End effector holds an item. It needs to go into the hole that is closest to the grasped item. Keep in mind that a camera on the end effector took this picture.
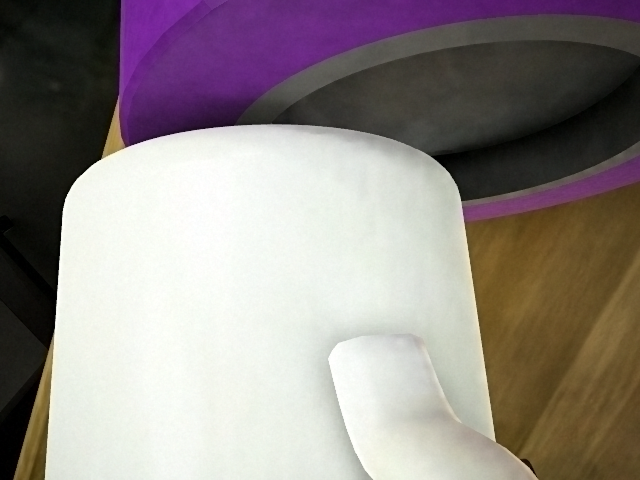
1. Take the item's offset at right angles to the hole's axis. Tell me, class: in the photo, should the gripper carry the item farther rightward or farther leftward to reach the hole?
It should carry it farther rightward.
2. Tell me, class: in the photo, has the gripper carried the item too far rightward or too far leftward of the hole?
It has carried it too far leftward.
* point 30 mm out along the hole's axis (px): (474, 320)
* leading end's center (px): (269, 186)
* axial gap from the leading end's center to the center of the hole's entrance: 3.1 mm
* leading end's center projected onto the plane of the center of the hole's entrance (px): (269, 170)
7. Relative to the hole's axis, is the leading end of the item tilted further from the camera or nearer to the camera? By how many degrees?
1.4° nearer
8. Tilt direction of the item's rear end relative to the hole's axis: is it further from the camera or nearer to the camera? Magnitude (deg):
1.4° further
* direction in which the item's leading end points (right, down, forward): [-0.06, -0.98, 0.21]
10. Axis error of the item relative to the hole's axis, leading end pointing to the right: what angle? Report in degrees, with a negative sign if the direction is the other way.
0.3
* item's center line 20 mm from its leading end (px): (275, 295)
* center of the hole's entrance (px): (452, 150)
